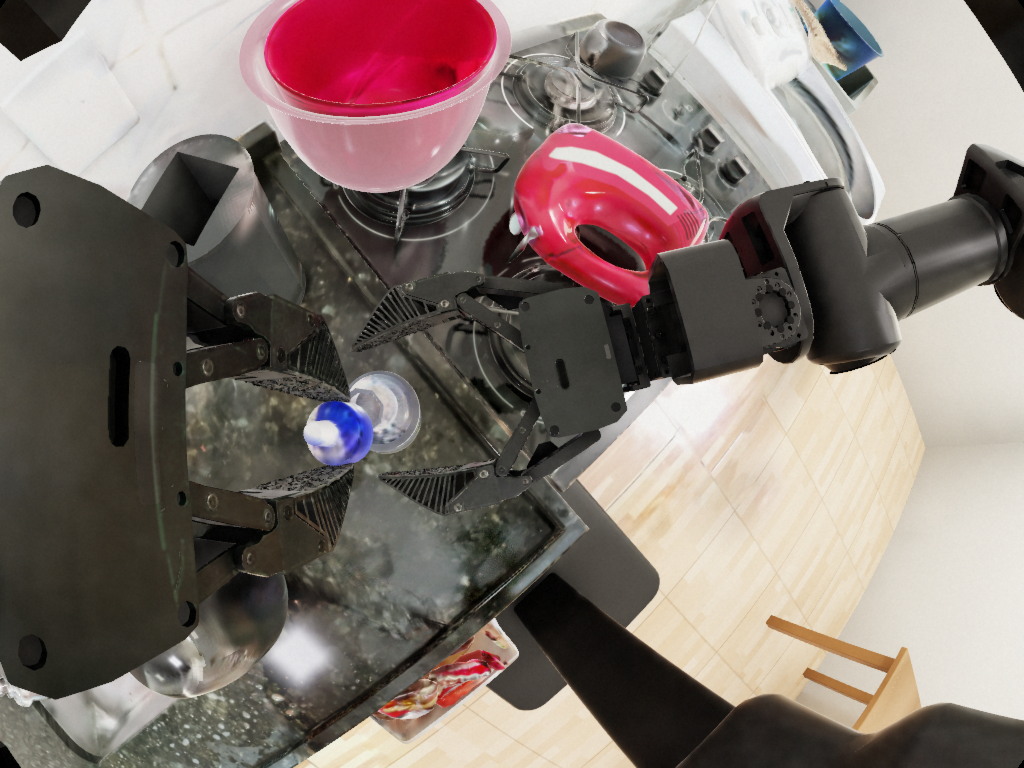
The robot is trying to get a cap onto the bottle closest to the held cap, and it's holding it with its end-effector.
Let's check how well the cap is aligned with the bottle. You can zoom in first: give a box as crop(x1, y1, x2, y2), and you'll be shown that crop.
crop(280, 340, 460, 520)
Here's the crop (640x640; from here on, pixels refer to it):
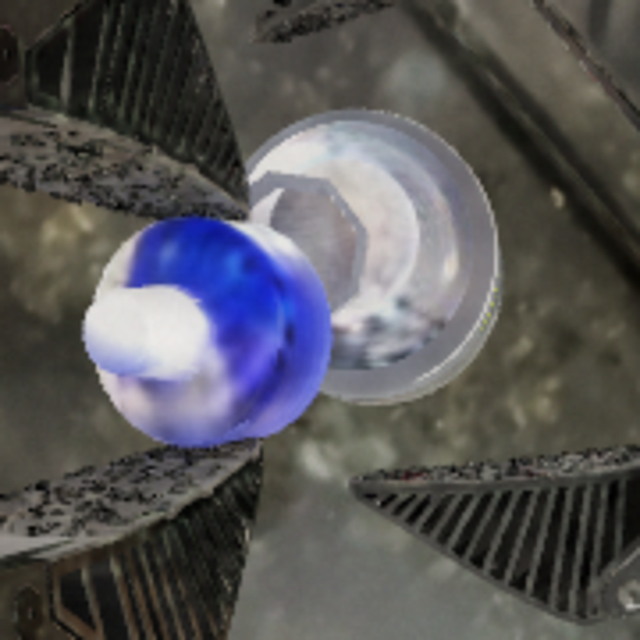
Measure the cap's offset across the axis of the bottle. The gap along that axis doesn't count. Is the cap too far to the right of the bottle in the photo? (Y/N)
N
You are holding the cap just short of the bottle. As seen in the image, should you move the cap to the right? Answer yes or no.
Yes
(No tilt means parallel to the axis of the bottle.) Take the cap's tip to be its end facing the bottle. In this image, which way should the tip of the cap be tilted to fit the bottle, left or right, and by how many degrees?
Left, 21 degrees
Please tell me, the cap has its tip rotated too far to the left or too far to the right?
Too far to the right.
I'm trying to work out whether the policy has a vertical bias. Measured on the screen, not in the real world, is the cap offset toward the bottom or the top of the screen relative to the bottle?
Bottom
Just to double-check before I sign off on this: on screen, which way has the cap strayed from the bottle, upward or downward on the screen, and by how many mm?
Downward, 12.4 mm
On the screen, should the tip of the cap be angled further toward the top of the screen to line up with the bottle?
No
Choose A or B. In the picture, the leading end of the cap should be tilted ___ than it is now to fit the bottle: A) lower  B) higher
A
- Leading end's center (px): [236, 330]
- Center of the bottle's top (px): [288, 250]
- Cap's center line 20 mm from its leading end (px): [161, 332]
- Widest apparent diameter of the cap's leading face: 220 px
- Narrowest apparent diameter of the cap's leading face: 188 px
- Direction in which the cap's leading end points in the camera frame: [0.12, 0.09, 0.99]
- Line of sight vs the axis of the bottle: 6°
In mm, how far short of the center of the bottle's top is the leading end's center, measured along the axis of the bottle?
Hard to tell when looking along the axis: probably 18 to 42 mm. A look from the side would settle it.
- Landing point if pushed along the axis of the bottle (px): [253, 332]
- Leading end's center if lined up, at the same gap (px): [274, 241]
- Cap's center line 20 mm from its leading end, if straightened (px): [217, 329]
